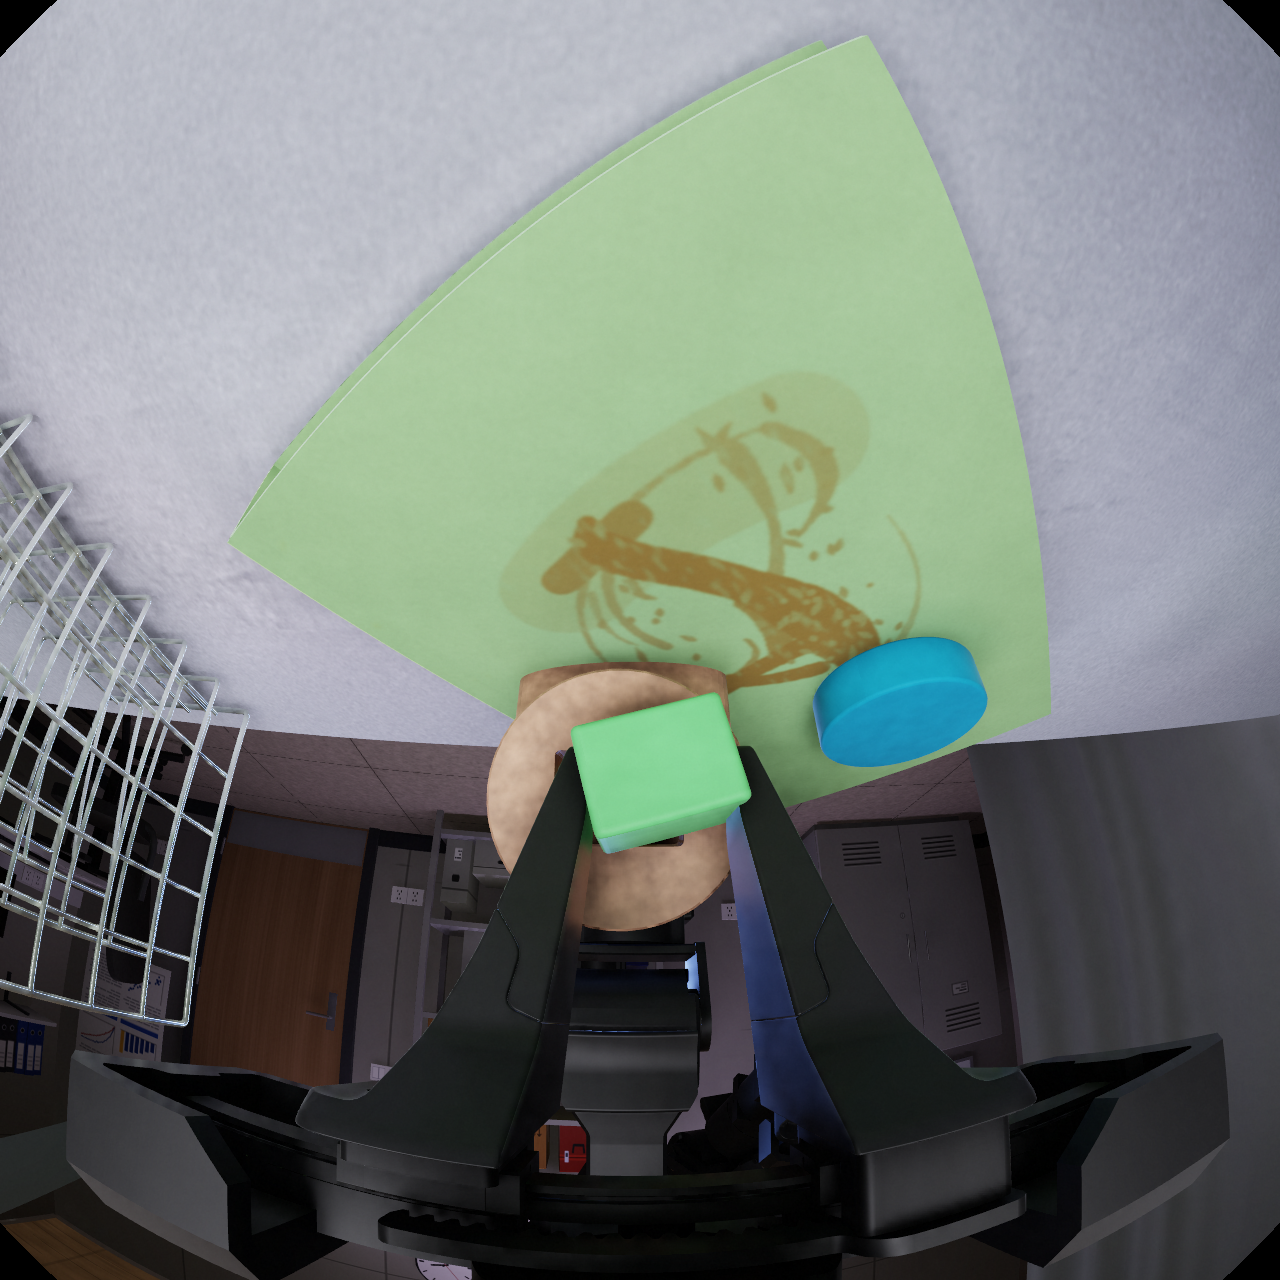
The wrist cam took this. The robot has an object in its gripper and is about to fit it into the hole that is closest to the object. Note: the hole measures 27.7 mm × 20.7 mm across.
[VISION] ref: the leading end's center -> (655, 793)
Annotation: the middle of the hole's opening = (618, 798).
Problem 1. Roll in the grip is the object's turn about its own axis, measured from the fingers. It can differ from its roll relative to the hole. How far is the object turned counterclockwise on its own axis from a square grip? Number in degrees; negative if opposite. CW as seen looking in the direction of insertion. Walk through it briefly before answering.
Across its leading end, its midline runs from (592, 809) to (716, 777)
Square in the fingers, that would run from (590, 794) to (719, 792)
So it's rolled about 14° counterclockwise
So: 14
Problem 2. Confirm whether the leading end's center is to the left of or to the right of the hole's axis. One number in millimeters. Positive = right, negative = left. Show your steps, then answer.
Leading end at (655, 793), hole at (618, 798)
Gap along the axis ≈ 2.2 mm
Pushed straight in, it lands at (655, 794)
Its miss has a component of 36.5 px right
Scale that way ≈ 4.71 px/mm
Offset = 36.5 / 4.71 = 7.7 mm
So: 7.7
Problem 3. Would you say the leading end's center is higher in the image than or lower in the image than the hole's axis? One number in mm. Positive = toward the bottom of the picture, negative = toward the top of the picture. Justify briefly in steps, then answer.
Leading end at (655, 793), hole at (618, 798)
Gap along the axis ≈ 2.2 mm
Pushed straight in, it lands at (655, 794)
Its miss has a component of 4.1 px toward the top of the picture
Scale that way ≈ 4.65 px/mm
Offset = 4.1 / 4.65 = 0.9 mm
So: -0.9
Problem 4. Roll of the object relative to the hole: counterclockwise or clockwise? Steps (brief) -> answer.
Across its leading end, its midline runs from (592, 809) to (716, 777)
Matched to the hole, that would run from (590, 793) to (719, 793)
So it's rolled about 15° counterclockwise
So: Counterclockwise
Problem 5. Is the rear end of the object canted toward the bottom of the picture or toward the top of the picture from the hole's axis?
Up
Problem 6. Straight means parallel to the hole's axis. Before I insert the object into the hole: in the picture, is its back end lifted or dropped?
Lifted
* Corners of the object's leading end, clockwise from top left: (581, 764), (703, 734), (730, 822), (603, 855)
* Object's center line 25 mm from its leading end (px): (659, 764)
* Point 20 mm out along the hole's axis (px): (615, 793)
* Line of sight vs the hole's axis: 3°
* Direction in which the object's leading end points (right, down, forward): [-0.01, 0.44, 0.90]
